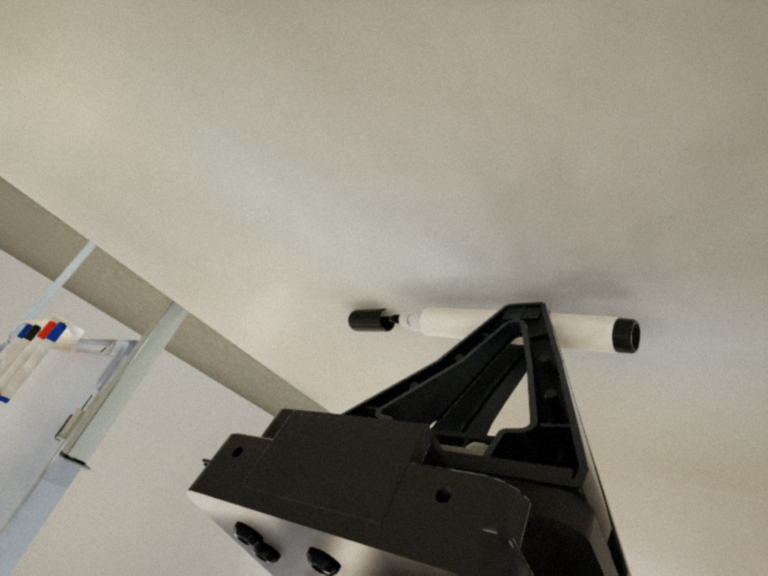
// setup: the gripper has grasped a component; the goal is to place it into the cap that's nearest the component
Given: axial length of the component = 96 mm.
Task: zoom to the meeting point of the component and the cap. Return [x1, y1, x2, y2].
[320, 250, 450, 380]
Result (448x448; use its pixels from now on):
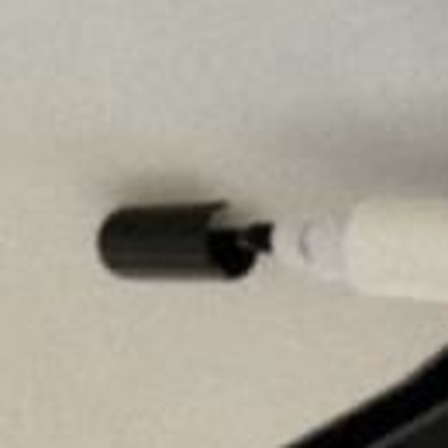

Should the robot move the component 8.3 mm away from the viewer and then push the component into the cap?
No. Tilt the component's back end 4° toward the top of the picture and 3° toward the viewer, pivoting on its leading end. Then make that move, and guide it straight in.

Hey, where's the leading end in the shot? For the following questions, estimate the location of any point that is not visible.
(240, 236)

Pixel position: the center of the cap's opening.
(233, 240)

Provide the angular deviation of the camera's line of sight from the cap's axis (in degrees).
44°

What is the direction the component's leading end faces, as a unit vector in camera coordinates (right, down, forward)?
[-0.73, -0.01, 0.68]

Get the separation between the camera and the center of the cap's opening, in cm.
21.7 cm

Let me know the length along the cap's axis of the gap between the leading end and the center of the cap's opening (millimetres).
9.7 mm

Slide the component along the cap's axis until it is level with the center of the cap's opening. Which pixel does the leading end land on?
(187, 237)

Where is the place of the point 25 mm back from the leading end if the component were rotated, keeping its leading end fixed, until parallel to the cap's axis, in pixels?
(396, 231)

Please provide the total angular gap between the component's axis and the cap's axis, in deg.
5°
